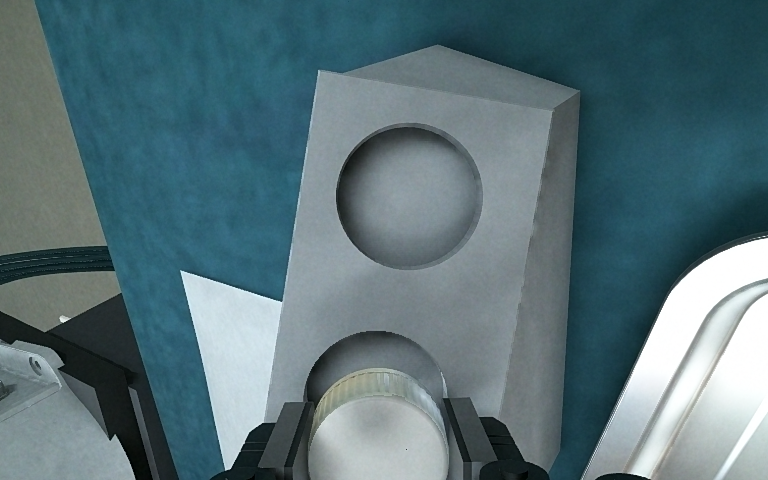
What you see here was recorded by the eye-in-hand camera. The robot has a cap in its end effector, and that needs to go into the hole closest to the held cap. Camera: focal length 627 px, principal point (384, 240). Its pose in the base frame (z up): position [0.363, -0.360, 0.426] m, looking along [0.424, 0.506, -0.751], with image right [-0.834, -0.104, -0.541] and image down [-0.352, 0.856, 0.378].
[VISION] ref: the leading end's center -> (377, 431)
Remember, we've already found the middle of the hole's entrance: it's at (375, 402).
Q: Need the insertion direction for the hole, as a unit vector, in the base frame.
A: [0.46, 0.45, -0.76]
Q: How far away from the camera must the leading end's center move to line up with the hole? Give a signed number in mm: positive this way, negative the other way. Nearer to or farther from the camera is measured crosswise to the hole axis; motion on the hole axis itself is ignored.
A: -3.3
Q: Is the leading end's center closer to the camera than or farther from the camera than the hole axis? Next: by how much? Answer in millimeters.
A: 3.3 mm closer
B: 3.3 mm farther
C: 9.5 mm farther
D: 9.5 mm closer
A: B
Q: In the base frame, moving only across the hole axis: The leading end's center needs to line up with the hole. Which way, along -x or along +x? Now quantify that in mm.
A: +x, 1.4 mm
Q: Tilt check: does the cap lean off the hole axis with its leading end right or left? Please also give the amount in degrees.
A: right, 1°
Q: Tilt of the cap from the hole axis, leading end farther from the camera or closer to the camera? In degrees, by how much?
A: closer, 4°
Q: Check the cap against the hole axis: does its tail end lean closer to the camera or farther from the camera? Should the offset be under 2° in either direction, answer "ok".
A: farther
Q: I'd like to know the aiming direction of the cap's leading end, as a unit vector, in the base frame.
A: [0.48, 0.39, -0.78]
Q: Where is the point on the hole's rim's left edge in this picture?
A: (303, 405)
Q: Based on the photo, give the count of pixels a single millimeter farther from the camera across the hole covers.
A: 3.7
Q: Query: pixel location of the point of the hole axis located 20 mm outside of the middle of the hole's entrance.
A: (376, 429)
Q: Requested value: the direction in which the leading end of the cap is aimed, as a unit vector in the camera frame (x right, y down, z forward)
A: [-0.02, -0.13, 0.99]
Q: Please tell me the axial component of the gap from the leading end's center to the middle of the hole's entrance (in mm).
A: 12.3 mm
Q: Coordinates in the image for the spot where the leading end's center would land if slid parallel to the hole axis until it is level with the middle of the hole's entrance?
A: (377, 414)
